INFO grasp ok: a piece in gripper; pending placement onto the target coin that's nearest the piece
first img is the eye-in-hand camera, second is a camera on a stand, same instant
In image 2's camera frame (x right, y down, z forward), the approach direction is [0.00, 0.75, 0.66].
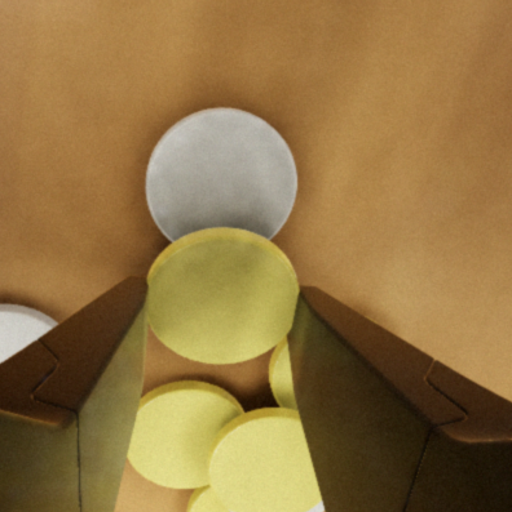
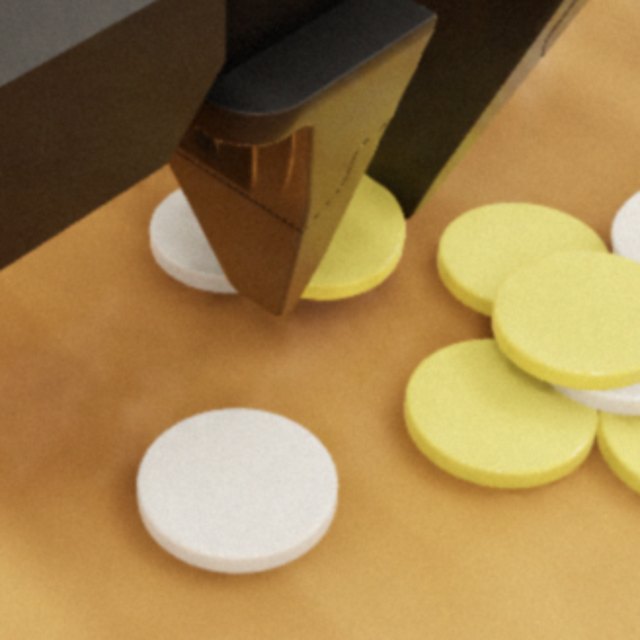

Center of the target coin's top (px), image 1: [222, 188]
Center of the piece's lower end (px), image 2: [315, 234]
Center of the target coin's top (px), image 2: [232, 224]

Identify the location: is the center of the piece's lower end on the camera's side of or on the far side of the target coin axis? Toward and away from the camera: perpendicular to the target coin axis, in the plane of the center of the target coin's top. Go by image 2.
Camera's side

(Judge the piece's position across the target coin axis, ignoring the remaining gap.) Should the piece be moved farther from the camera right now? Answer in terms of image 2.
Yes

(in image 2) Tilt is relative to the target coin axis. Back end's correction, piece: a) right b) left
b

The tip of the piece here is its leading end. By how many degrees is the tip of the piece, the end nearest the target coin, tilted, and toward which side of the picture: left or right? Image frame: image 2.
4° to the left
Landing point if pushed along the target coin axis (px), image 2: [313, 270]
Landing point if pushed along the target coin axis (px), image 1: [217, 278]

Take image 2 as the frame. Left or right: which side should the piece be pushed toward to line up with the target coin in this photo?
left

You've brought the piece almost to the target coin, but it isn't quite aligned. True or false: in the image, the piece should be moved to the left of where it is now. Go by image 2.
True
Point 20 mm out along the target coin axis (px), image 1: [236, 222]
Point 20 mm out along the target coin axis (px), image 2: [232, 127]
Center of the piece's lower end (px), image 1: [221, 294]
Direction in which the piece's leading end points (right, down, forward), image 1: [-0.01, -0.53, 0.85]

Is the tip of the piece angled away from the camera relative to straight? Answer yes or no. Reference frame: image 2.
yes
